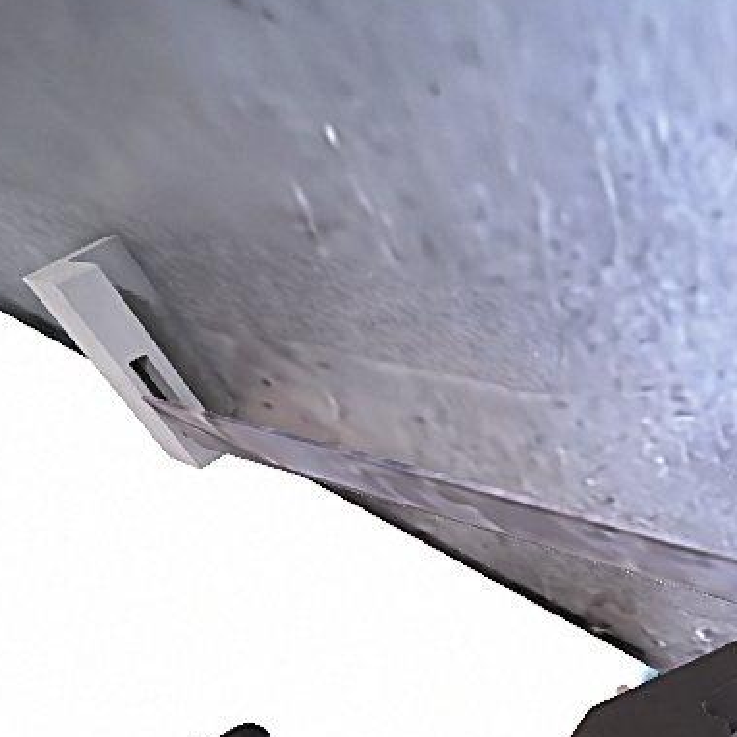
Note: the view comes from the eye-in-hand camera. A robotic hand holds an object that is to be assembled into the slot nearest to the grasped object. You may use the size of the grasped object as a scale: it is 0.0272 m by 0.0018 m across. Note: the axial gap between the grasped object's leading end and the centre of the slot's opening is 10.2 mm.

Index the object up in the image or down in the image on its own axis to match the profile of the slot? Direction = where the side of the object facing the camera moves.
up
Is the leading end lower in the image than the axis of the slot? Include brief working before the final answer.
Leading end at (173, 422), slot at (167, 397)
Gap along the axis ≈ 10.2 mm
Pushed straight in, it lands at (161, 418)
Its miss has a component of 21.1 px down in the image
Scale that way ≈ 2.71 px/mm
Offset = 21.1 / 2.71 = 7.8 mm
So: yes
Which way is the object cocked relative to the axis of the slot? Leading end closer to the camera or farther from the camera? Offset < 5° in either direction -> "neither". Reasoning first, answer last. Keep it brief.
If it were straight, the object would be seen about 22° from end-on
It's seen about 31° from end-on
Its rear end leans 31 - 22 = 9° farther from the camera, so its leading end points closer to the camera
So: closer
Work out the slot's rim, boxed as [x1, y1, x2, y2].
[127, 353, 203, 438]
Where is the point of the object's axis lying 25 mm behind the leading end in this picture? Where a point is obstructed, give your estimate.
(218, 434)
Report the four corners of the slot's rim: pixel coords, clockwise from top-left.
(127, 362), (145, 353), (203, 429), (187, 438)
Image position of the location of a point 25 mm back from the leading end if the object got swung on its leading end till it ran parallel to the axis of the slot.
(206, 432)
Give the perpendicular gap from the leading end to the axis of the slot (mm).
7.8
